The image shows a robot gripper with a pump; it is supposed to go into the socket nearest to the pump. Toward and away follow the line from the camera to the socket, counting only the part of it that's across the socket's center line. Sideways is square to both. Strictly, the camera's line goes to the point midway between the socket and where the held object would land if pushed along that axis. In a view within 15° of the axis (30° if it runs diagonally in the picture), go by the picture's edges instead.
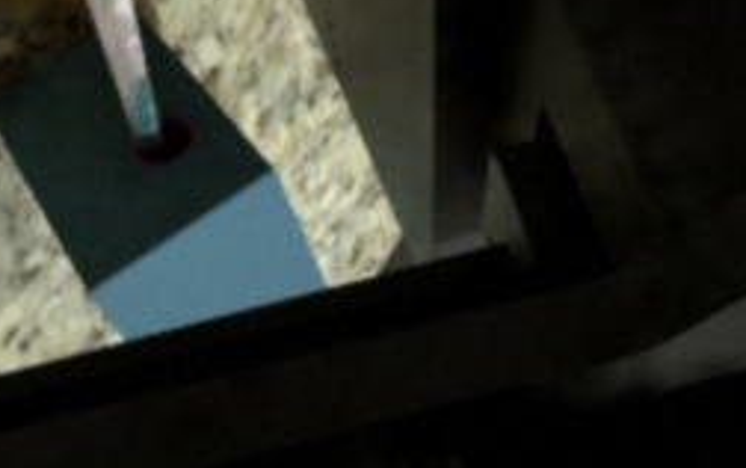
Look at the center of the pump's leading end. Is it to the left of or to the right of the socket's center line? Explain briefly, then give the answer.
Leading end at [150, 143], socket at [164, 141]
Gap along the axis ≈ 0.9 mm
Pushed straight in, it lands at [151, 146]
Its miss has a component of 13.4 px to the left
Scale that way ≈ 5.48 px/mm
Offset = 13.4 / 5.48 = 2.4 mm
So: Left
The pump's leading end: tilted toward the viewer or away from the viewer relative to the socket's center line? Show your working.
If it were straight, the pump would be seen about 46° from end-on
It's seen about 41° from end-on
Its tail end leans 46 - 41 = 5° toward the viewer, so its leading end points away from the viewer
So: Away
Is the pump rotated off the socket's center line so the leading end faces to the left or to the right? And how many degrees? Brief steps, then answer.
Leading end at [150, 143]
30 mm back along its center line: [114, 25]
If it were straight, that would be at [83, 28]
The difference has a component of 28.1 px to the right
At about 6.25 px/mm, that's 28.1 / 6.25 = 4.5 mm
Its tail end leans asin(4.5 / 30) = 9° that way, so its leading end points to the left
So: Left, 9 degrees
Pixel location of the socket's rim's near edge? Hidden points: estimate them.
[174, 159]
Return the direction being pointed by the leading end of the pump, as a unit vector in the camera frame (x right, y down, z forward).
[0.12, 0.64, 0.75]
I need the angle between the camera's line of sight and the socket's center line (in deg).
45 degrees
